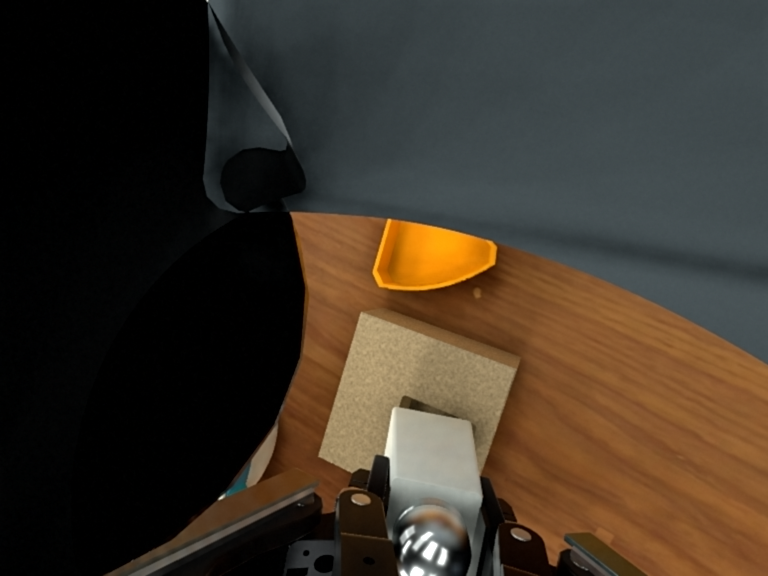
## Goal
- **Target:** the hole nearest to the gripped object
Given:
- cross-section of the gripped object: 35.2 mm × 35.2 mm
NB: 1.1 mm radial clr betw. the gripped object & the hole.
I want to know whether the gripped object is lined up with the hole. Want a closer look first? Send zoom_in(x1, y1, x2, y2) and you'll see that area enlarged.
zoom_in(240, 276, 540, 576)
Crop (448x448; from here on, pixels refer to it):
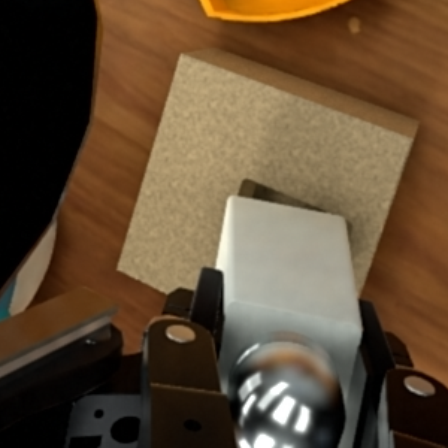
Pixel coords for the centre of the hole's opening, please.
x=279, y=253
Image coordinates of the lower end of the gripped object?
x=276, y=261
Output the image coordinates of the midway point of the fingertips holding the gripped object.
x=279, y=325
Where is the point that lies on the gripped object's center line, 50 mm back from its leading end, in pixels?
x=281, y=351
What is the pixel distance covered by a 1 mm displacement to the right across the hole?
3.1
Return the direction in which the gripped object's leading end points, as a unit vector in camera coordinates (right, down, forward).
[0.07, -0.06, 1.00]
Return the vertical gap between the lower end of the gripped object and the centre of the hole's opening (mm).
12.4 mm
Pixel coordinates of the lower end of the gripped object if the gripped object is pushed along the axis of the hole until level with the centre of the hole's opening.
x=286, y=247
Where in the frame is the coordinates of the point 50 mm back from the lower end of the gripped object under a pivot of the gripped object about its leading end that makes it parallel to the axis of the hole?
x=222, y=336
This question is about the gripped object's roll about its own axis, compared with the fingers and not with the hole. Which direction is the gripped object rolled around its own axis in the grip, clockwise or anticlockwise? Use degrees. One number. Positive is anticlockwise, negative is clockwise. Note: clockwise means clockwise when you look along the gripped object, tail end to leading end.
1
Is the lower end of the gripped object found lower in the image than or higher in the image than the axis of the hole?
Higher
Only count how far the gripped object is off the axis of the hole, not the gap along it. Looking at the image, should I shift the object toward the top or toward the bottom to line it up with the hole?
Shift it toward the bottom of the image.
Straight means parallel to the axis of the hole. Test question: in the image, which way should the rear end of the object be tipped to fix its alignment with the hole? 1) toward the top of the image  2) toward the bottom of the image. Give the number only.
1
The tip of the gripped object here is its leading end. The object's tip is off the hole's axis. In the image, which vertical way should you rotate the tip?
Down
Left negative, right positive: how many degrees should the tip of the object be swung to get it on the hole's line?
16°
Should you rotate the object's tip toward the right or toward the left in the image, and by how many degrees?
Toward the right, 16°
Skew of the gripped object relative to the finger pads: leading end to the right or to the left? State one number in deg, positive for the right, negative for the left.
-1
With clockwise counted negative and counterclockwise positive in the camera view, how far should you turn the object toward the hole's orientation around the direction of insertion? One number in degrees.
-7°
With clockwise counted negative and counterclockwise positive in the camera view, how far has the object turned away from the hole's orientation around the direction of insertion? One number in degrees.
+7°
